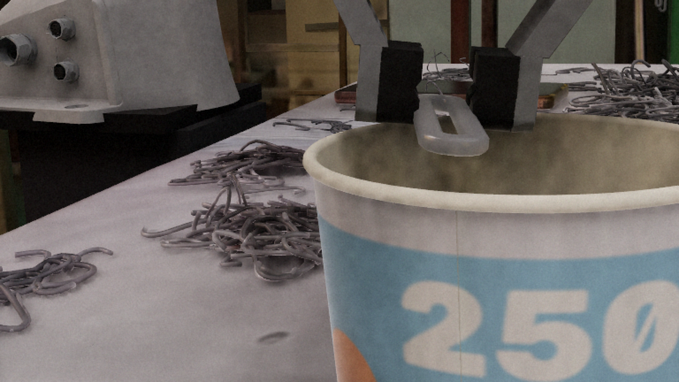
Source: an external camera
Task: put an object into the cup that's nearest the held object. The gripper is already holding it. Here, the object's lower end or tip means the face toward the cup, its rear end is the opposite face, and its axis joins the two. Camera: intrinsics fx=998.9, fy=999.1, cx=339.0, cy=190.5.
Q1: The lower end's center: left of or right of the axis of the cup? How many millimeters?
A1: 16.9 mm left
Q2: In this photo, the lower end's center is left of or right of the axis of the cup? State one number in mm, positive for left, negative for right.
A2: 16.9
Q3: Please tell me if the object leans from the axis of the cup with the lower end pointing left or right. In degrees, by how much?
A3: 6 deg left
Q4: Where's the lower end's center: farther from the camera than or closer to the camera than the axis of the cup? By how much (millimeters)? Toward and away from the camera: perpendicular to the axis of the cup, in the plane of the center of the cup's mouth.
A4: 5.0 mm farther
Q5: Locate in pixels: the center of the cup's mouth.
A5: [522, 146]
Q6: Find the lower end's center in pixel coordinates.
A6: [444, 129]
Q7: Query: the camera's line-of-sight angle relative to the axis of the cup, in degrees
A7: 79
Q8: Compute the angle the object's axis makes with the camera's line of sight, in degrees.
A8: 80
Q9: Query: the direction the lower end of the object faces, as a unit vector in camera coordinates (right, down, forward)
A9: [-0.07, 0.97, 0.24]
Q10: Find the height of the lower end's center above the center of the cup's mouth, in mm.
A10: 2.9
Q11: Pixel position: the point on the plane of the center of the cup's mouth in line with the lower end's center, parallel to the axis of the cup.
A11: [445, 142]
